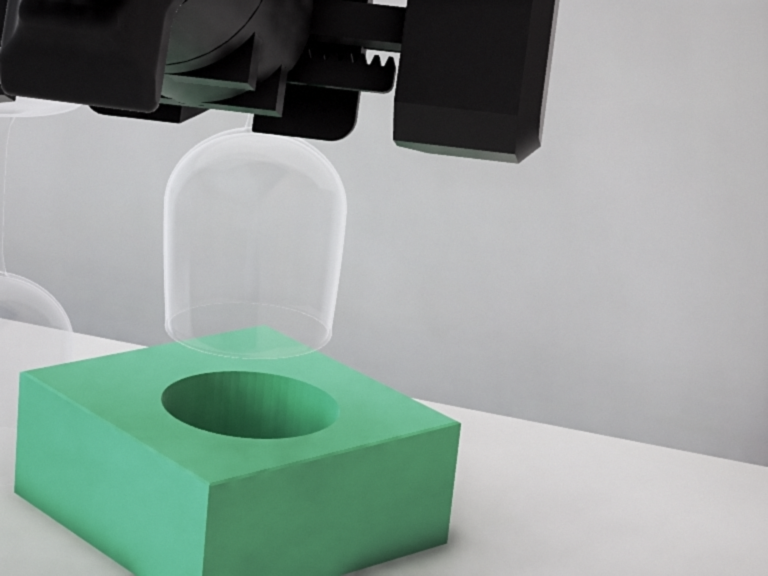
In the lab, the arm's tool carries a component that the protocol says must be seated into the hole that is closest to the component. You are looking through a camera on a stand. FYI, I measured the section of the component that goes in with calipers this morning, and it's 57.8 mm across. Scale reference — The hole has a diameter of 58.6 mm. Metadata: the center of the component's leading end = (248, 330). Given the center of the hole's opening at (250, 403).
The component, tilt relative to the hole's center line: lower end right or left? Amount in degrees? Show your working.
Lower end at (248, 330)
50 mm back along its center line: (257, 183)
If it were straight, that would be at (260, 183)
The difference has a component of 2.6 px left
At about 3.15 px/mm, that's 2.6 / 3.15 = 0.8 mm
Its top leans asin(0.8 / 50) = 1° that way, so its lower end points right
Answer: 1 deg right
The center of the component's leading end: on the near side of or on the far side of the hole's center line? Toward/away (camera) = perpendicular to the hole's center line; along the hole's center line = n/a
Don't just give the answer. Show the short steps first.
Lower end at (248, 330), hole at (250, 403)
Gap along the axis ≈ 23.7 mm
Pushed straight in, it lands at (242, 397)
Its miss has a component of 5.1 px to the far side
Scale that way ≈ 1.13 px/mm
Offset = 5.1 / 1.13 = 4.5 mm
Answer: far side
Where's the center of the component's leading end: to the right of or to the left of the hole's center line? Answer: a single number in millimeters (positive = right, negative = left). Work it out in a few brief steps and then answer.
Lower end at (248, 330), hole at (250, 403)
Gap along the axis ≈ 23.7 mm
Pushed straight in, it lands at (242, 397)
Its miss has a component of 8.4 px left
Scale that way ≈ 3.05 px/mm
Offset = 8.4 / 3.05 = 2.8 mm
Answer: -2.8
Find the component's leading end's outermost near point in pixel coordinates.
(245, 360)
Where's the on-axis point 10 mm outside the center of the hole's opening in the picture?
(253, 375)
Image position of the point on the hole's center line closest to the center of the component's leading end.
(256, 335)
